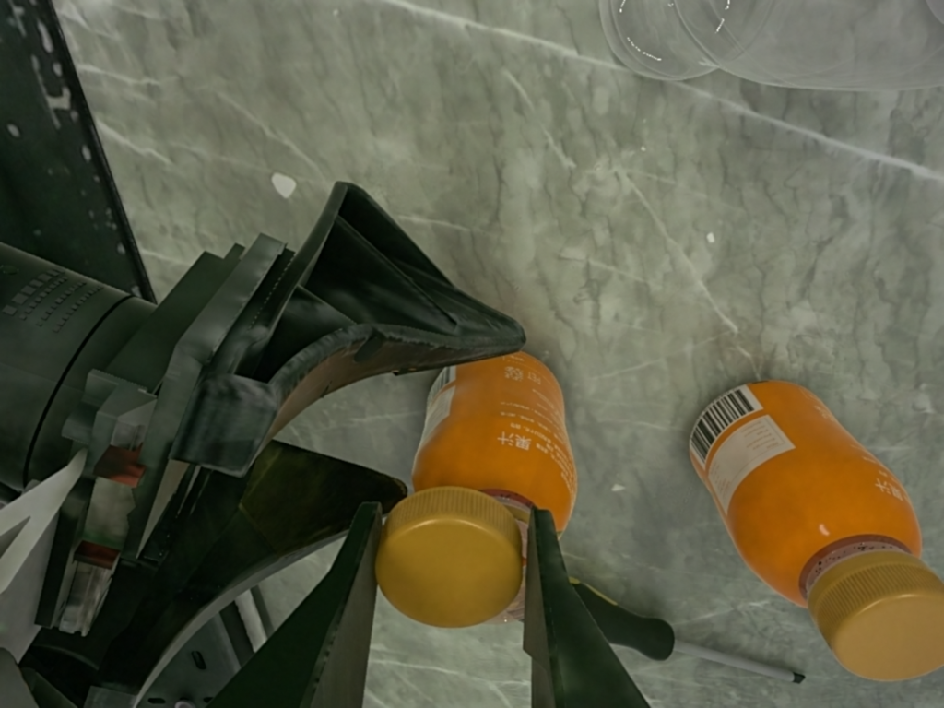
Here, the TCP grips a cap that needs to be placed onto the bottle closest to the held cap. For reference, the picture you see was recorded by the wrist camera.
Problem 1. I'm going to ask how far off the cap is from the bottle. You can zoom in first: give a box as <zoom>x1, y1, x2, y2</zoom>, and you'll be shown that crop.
<zoom>330, 308, 730, 708</zoom>
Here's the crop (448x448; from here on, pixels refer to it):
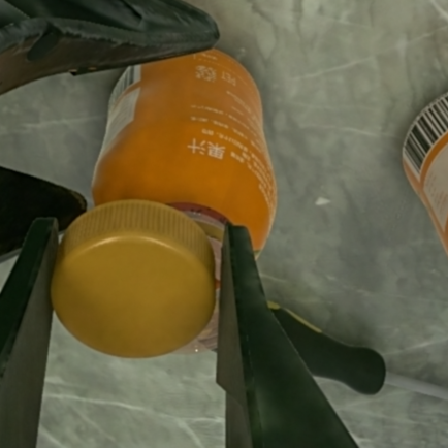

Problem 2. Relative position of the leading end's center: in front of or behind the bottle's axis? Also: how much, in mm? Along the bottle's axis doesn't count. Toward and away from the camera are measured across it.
in front, 22 mm

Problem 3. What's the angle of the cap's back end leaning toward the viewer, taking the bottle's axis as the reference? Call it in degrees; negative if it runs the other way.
1.0
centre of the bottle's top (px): [181, 311]
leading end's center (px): [136, 263]
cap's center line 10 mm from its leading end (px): [133, 293]
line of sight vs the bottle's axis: 47.0°
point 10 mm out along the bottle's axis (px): [180, 341]
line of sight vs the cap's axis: 42.4°
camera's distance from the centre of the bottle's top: 19.4 cm
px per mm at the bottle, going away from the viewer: 2.6
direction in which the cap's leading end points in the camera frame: [0.03, -0.41, 0.91]
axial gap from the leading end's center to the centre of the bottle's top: 6 mm
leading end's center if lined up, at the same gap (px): [181, 330]
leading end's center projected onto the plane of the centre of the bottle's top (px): [137, 246]
